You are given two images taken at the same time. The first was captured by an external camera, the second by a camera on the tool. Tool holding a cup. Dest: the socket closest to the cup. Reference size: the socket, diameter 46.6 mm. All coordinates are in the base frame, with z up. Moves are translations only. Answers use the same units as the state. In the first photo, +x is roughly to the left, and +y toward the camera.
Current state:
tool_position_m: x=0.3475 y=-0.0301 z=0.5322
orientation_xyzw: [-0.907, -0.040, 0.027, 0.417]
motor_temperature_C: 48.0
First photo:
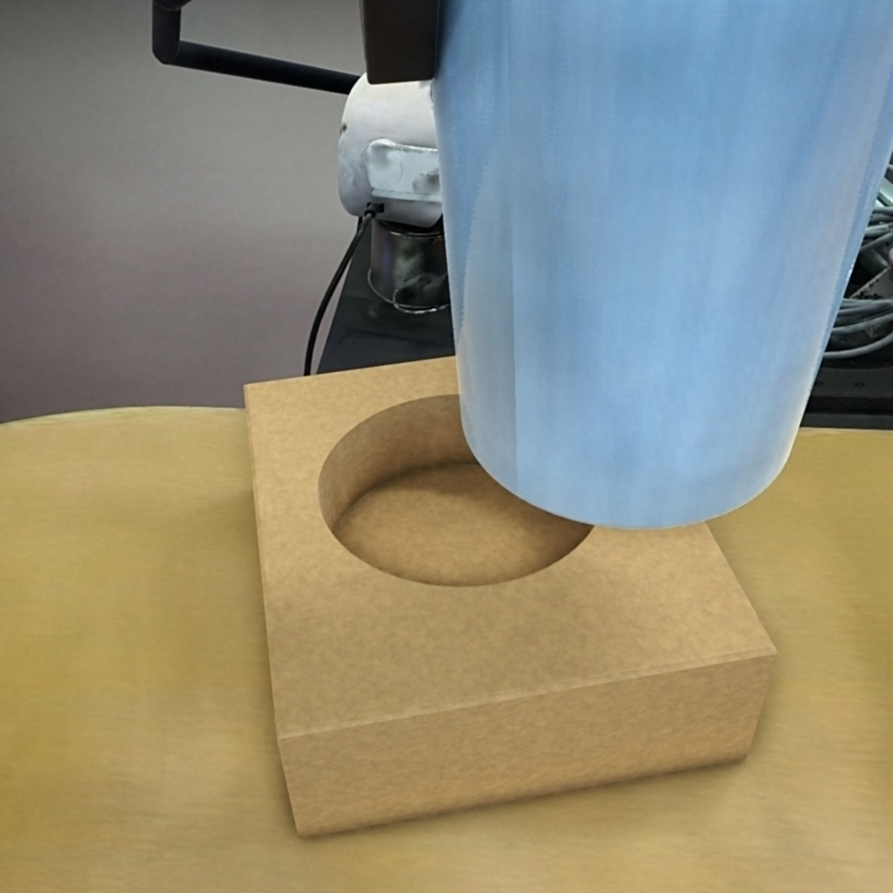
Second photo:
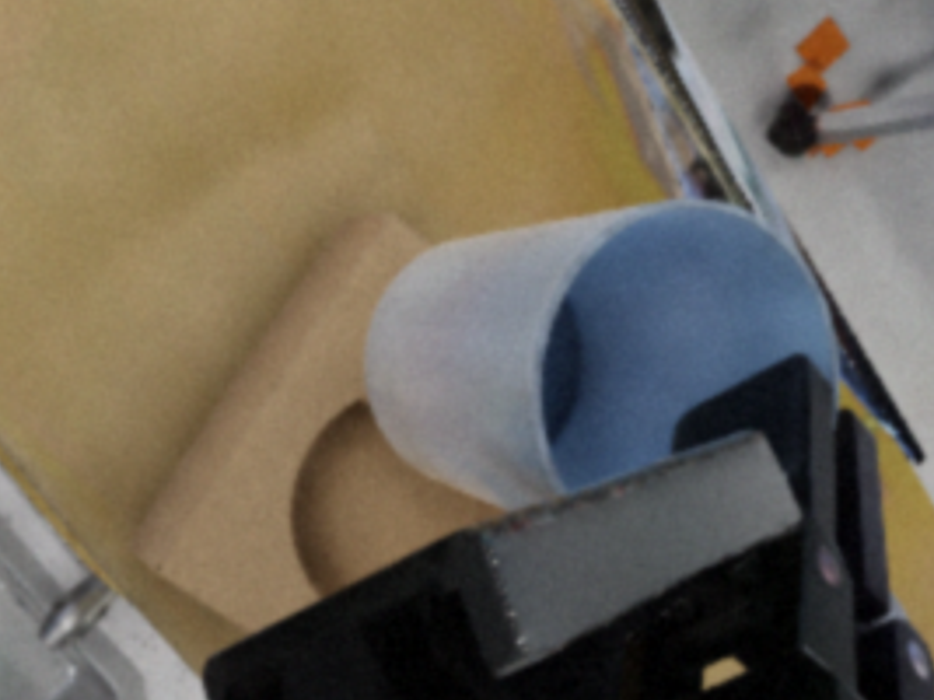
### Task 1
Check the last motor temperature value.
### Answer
48.0 C
